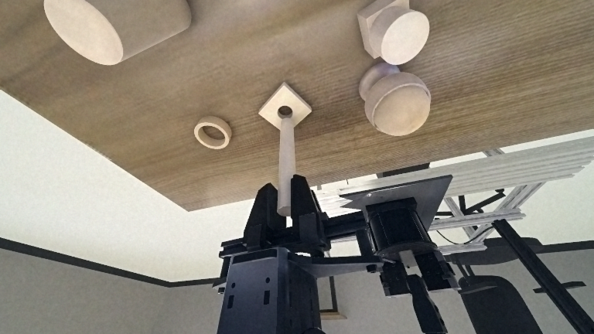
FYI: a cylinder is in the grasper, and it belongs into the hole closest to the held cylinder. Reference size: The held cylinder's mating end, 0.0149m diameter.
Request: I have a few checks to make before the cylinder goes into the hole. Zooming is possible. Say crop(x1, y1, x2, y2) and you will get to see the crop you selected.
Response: crop(230, 80, 330, 180)
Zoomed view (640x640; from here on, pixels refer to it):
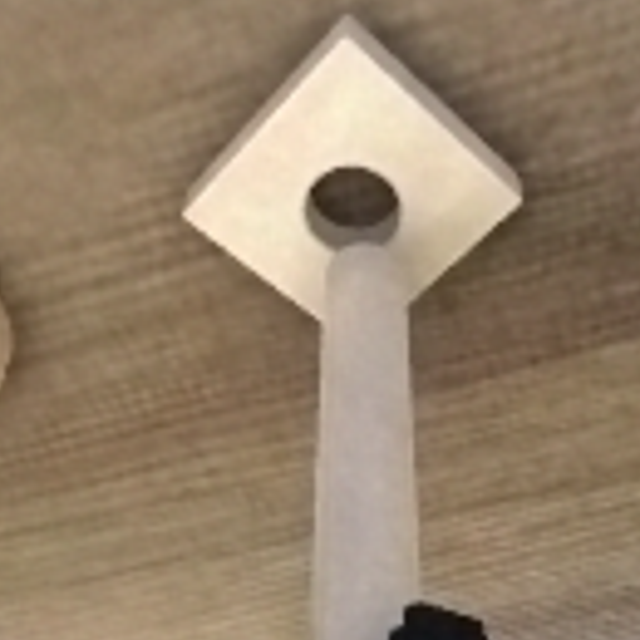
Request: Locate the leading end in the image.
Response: [364, 277]
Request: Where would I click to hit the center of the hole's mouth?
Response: [352, 212]
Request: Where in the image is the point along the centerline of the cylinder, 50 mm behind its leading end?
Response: [363, 457]
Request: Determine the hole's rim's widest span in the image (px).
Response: 95 px
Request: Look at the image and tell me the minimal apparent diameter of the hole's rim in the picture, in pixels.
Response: 85 px
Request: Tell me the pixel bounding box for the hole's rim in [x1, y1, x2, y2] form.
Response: [305, 167, 400, 254]
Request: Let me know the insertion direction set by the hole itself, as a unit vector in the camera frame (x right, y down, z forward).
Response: [-0.01, -0.73, 0.69]
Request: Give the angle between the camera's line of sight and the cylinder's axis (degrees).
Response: 33 deg
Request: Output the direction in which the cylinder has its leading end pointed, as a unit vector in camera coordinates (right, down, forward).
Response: [-0.03, -0.72, 0.69]
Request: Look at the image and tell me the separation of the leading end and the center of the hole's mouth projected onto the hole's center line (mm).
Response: 4.4 mm
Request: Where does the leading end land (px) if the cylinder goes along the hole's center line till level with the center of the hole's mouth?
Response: [365, 264]
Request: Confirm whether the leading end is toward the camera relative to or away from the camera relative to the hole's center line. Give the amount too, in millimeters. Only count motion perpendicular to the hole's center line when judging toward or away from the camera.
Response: Away, 10.7 mm
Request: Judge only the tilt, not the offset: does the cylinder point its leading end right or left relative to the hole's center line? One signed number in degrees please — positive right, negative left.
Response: -1
